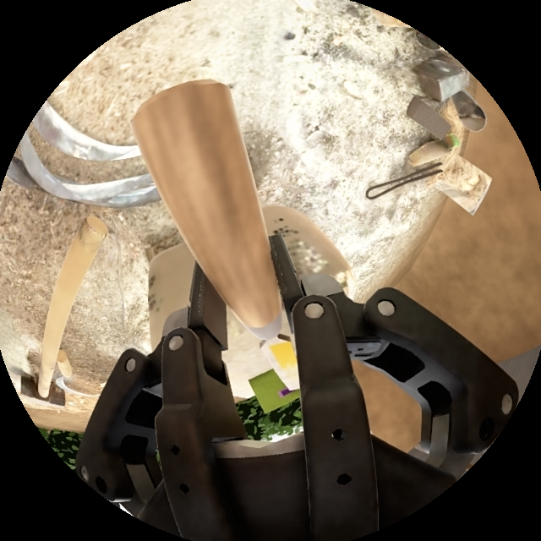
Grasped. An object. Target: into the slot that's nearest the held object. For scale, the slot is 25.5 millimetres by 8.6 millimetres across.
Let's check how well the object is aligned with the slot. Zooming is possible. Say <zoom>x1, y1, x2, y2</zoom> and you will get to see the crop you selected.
<zoom>260, 310, 360, 410</zoom>
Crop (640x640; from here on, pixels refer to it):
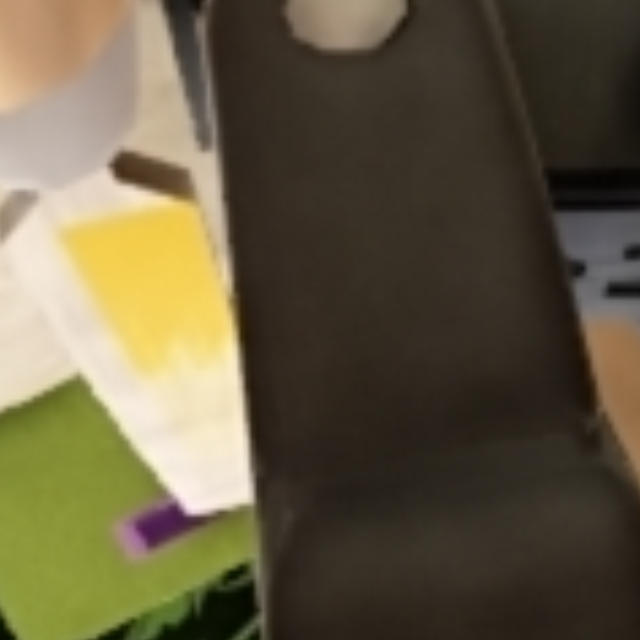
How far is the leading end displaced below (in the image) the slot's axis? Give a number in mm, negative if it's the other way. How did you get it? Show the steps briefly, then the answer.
Leading end at (234,496), slot at (179,514)
Gap along the axis ≈ 0.9 mm
Pushed straight in, it lands at (234,496)
Its miss has a component of 15.5 px toward the top of the picture
Scale that way ≈ 4.19 px/mm
Offset = 15.5 / 4.19 = 3.7 mm
So: -3.7
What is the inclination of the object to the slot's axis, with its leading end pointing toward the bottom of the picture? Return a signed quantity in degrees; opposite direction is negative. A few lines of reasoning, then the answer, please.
Leading end at (234,496)
50 mm back along its center line: (211,449)
If it were straight, that would be at (226,493)
The difference has a component of 44.5 px toward the top of the picture
At about 5.04 px/mm, that's 44.5 / 5.04 = 8.8 mm
Its rear end leans asin(8.8 / 50) = 10° that way, so its leading end points toward the bottom of the picture
So: 10
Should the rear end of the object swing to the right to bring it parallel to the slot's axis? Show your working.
Leading end at (234,496)
50 mm back along its center line: (211,449)
If it were straight, that would be at (226,493)
The difference has a component of 13.9 px to the left
At about 5.33 px/mm, that's 13.9 / 5.33 = 2.6 mm
Its rear end leans asin(2.6 / 50) = 3° that way, so its leading end points to the right
So: yes
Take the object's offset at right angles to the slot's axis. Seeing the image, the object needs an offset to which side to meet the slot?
The left
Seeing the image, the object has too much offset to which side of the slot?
The right
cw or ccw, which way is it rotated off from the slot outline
cw
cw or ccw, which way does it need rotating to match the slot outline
ccw
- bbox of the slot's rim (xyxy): [120, 472, 238, 555]
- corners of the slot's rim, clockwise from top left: (120,523), (220,472), (238,503), (138,555)
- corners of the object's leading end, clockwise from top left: (186,496), (278,475), (282,495), (190,516)
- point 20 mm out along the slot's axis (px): (172,514)
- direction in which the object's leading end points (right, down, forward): [0.21, 0.70, 0.68]
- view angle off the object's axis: 12°
